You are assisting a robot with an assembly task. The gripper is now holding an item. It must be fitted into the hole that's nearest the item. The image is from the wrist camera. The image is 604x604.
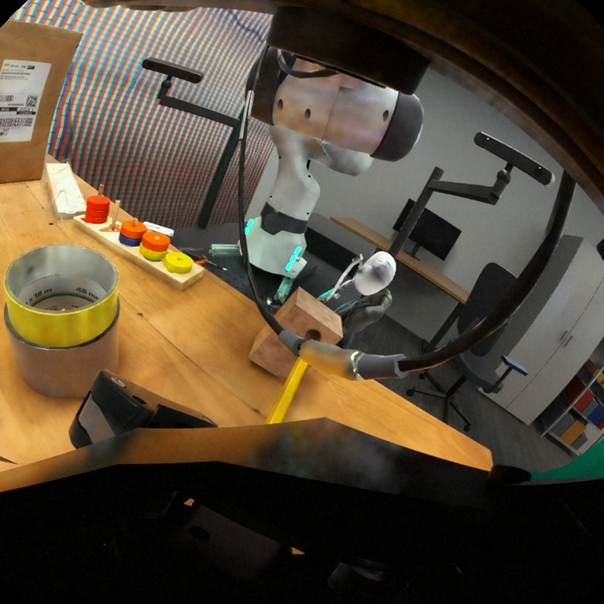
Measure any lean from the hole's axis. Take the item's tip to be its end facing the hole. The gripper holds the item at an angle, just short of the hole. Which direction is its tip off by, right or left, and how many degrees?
Right, 15 degrees
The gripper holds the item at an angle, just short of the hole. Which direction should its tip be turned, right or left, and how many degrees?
Left, 15 degrees
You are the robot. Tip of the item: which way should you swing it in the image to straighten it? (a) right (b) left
b
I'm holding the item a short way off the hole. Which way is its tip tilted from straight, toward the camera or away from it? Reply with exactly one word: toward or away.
toward
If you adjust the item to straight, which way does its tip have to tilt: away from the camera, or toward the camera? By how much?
Away from the camera, 9 degrees
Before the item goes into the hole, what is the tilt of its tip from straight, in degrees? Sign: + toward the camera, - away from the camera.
+9°
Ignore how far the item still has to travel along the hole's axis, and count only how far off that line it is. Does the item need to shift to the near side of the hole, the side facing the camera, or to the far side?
near
